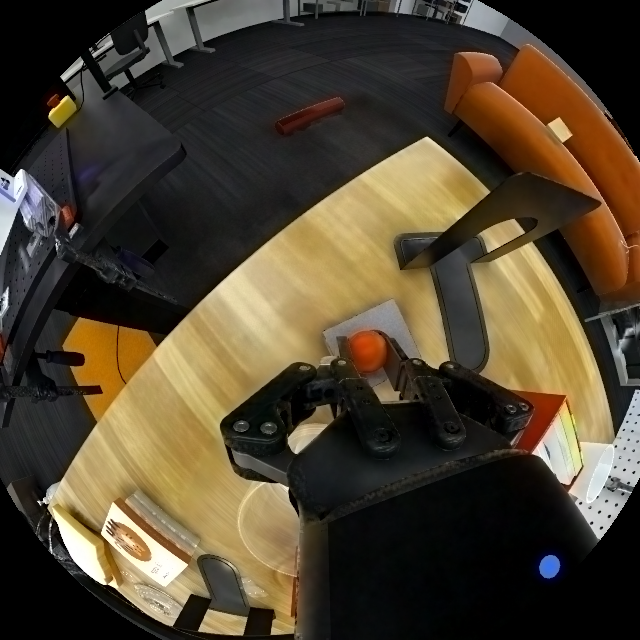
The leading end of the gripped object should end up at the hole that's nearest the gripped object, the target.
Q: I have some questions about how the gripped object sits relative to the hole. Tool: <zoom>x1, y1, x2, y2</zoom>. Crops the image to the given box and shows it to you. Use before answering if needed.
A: <zoom>310, 320, 420, 430</zoom>
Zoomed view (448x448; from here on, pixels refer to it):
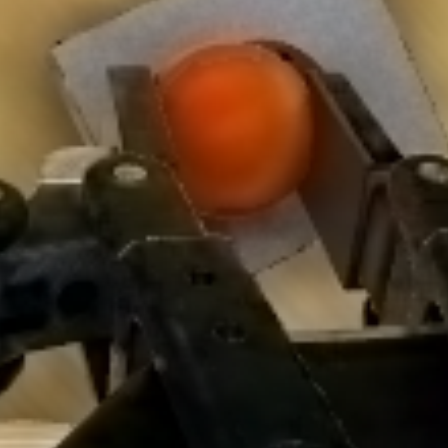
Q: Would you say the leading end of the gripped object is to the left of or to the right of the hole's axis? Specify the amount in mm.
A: left, 11.6 mm
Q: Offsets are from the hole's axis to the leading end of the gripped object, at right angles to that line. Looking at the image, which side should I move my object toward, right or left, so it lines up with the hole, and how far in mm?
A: Right, 11.6 mm
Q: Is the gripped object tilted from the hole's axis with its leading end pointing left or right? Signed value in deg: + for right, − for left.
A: -1
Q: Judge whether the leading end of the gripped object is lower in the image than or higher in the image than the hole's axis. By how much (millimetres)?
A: lower, 1.3 mm
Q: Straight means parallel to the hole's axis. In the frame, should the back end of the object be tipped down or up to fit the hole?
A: up
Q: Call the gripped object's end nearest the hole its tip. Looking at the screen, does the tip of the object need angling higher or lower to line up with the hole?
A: Lower
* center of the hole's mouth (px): x=263, y=120
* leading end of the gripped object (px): x=219, y=126
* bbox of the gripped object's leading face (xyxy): [137, 42, 299, 208]
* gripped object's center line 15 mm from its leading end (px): x=240, y=134
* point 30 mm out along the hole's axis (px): x=309, y=114
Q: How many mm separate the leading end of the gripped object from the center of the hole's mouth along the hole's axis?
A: Hard to tell when looking along the axis: probably 0 to 19 mm. A side view would help.
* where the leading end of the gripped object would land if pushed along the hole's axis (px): x=204, y=128
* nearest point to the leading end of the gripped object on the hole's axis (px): x=282, y=117
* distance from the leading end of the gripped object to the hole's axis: 11.6 mm
